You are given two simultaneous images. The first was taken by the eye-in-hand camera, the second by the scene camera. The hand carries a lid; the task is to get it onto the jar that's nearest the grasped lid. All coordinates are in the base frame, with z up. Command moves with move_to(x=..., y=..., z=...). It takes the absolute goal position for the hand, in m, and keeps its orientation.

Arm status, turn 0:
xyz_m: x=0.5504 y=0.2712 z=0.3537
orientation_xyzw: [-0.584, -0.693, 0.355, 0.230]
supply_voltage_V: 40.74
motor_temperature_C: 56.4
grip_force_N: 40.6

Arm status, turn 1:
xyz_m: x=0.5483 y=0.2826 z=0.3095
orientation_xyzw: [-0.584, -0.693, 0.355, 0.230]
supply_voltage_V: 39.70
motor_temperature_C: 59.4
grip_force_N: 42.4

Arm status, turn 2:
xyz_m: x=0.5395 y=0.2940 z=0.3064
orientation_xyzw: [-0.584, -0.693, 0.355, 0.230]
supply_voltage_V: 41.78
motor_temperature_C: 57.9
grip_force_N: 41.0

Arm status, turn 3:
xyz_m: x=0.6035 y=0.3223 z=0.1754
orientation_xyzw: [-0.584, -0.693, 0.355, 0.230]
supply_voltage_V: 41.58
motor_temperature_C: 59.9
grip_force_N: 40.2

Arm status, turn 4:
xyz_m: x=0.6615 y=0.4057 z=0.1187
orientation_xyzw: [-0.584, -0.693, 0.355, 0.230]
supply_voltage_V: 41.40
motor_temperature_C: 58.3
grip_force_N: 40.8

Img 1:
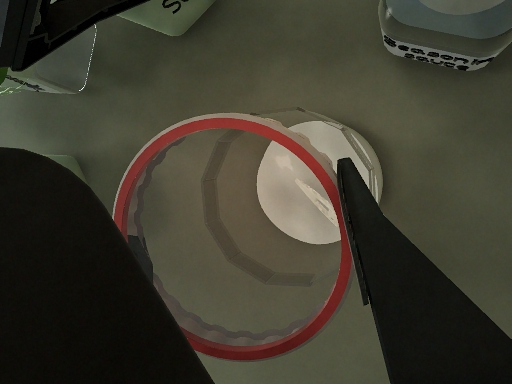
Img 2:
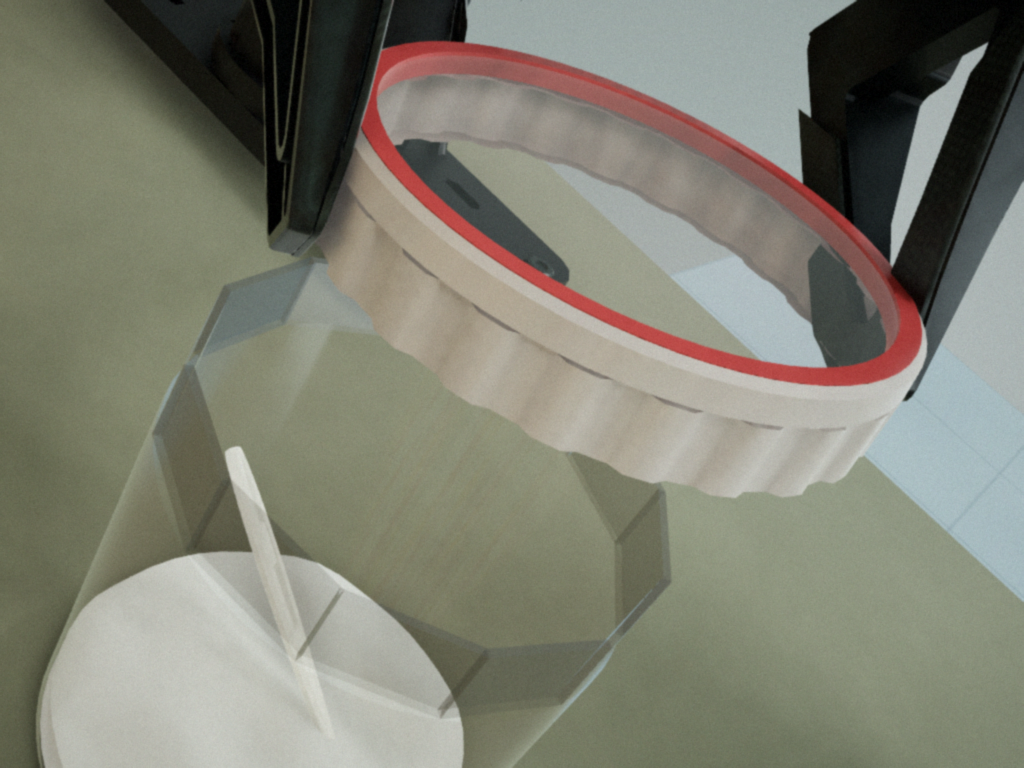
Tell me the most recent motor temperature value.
58.3 C
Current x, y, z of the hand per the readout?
x=0.6615 y=0.4057 z=0.1187
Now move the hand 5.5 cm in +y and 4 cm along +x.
move_to(x=0.7015, y=0.4607, z=0.1187)
